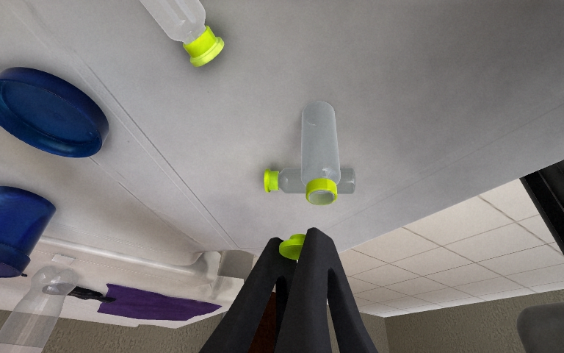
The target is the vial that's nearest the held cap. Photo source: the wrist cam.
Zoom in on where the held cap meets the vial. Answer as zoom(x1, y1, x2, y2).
zoom(230, 150, 360, 280)
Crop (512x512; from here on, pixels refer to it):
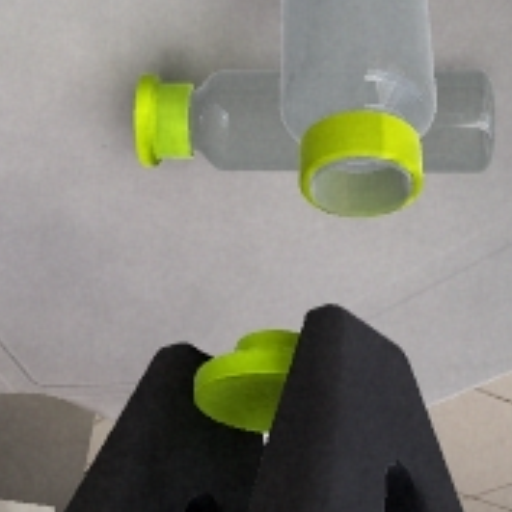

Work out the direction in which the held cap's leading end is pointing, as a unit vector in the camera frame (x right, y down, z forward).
[0.08, -0.81, 0.59]

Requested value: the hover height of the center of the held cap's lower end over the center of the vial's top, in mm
18.9

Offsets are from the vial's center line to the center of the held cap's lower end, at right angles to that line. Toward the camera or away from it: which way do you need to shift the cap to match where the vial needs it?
Toward

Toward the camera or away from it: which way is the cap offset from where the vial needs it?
Away

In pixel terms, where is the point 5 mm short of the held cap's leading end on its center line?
[279, 392]

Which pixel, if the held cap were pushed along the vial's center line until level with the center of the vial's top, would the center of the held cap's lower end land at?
[283, 197]

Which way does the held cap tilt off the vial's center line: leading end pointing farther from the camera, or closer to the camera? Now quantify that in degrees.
1° closer

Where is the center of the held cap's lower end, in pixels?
[280, 347]
